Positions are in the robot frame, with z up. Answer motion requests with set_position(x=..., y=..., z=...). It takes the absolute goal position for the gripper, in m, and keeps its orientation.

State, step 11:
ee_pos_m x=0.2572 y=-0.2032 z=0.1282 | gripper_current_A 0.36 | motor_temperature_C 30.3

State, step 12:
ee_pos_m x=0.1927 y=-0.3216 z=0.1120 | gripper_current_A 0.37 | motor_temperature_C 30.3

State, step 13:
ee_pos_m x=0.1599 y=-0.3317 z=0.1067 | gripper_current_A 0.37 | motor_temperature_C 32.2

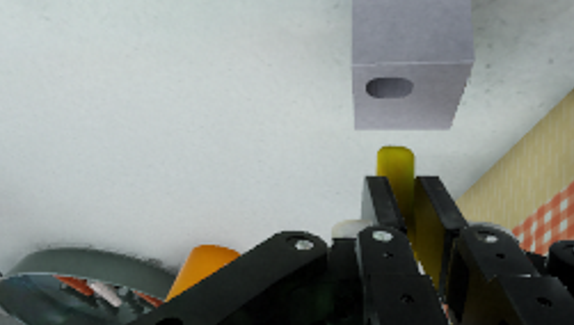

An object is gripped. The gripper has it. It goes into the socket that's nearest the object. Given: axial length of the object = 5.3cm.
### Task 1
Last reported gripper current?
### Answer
0.37 A
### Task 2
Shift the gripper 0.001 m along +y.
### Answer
set_position(x=0.1599, y=-0.3307, z=0.1067)
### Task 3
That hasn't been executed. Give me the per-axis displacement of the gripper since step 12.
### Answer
x=-0.0328 y=-0.0101 z=-0.0053
